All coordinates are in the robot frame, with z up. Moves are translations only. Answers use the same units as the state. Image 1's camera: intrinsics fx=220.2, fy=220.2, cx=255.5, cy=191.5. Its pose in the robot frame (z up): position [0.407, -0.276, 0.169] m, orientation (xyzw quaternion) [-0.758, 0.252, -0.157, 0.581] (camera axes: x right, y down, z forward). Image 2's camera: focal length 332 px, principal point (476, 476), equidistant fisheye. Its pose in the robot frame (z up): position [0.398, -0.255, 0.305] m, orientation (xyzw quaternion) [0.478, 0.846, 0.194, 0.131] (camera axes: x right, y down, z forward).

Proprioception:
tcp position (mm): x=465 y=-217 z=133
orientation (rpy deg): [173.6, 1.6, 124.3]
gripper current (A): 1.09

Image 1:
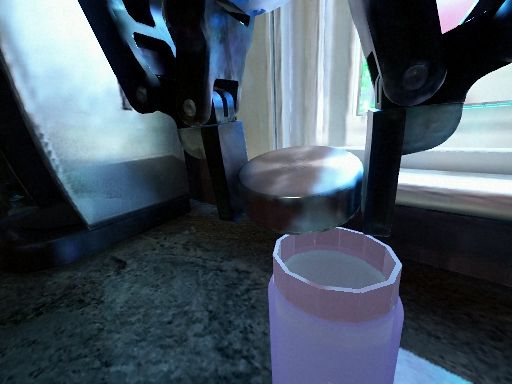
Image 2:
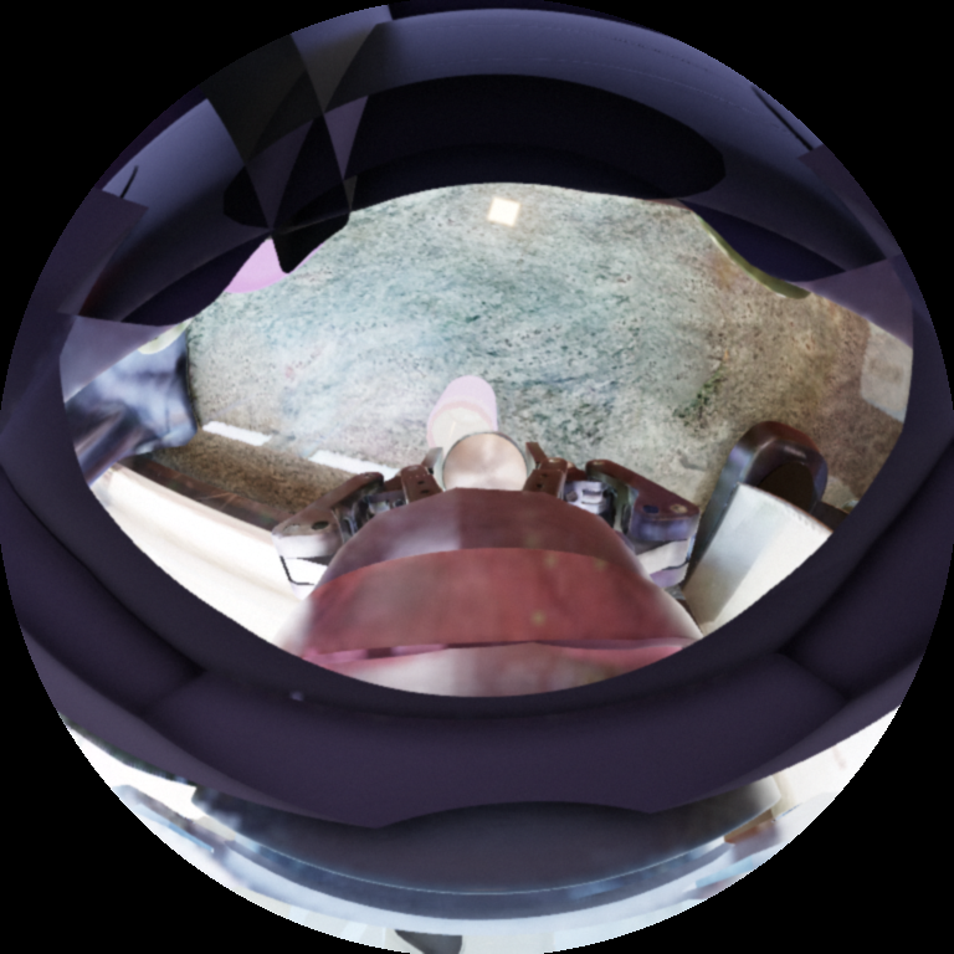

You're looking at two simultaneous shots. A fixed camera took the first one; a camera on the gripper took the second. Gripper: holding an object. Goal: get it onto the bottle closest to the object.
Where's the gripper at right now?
x=465 y=-217 z=133
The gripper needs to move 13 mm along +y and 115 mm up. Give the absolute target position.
x=465 y=-204 z=248
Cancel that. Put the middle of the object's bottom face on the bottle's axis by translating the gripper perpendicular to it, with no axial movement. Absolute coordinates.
x=461 y=-237 z=133
